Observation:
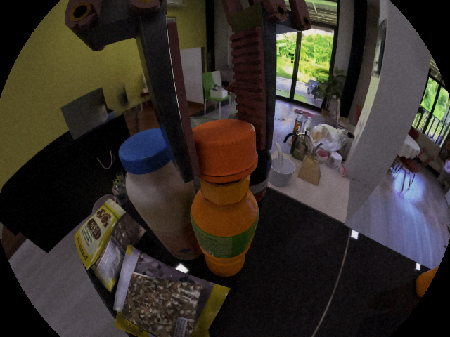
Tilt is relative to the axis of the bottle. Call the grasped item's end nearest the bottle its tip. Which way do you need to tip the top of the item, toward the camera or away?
toward
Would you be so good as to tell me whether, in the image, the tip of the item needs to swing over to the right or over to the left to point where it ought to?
It needs to swing 5° over to the left.
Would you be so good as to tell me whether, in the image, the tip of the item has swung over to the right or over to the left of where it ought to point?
It has swung 5° over to the right.
